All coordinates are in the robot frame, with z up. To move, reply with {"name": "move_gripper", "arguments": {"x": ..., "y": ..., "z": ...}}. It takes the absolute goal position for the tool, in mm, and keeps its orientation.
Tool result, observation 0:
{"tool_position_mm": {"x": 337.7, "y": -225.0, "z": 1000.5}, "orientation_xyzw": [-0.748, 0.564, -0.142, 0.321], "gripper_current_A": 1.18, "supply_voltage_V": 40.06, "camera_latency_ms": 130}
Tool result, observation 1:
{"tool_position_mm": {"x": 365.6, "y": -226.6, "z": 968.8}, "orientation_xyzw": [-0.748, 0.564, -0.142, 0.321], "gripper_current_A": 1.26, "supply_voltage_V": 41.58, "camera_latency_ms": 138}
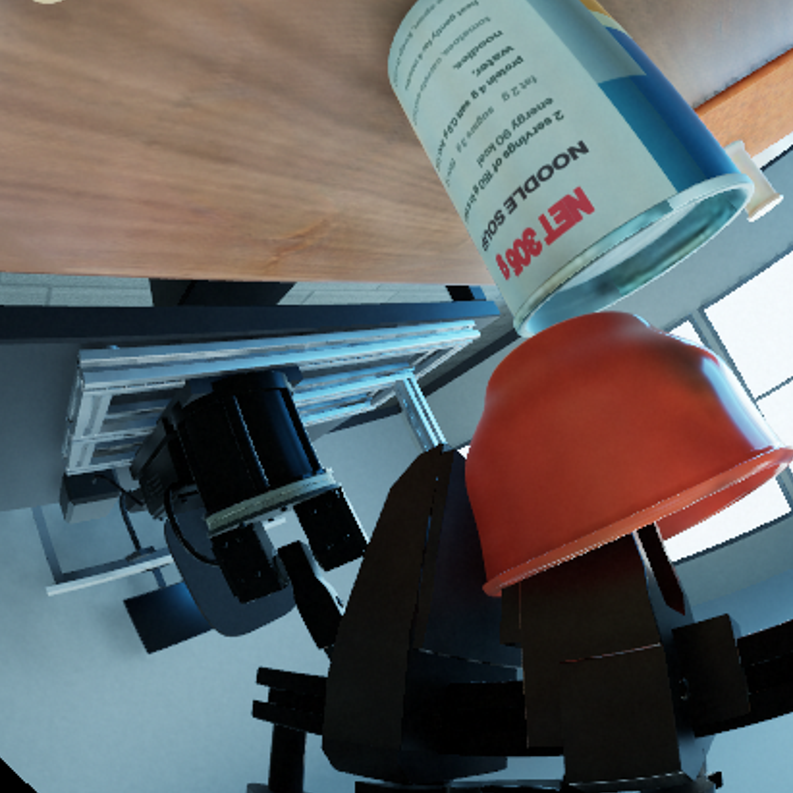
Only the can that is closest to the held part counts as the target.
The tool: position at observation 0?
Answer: {"x": 337.7, "y": -225.0, "z": 1000.5}
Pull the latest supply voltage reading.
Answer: 41.58 V
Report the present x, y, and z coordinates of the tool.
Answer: {"x": 365.6, "y": -226.6, "z": 968.8}
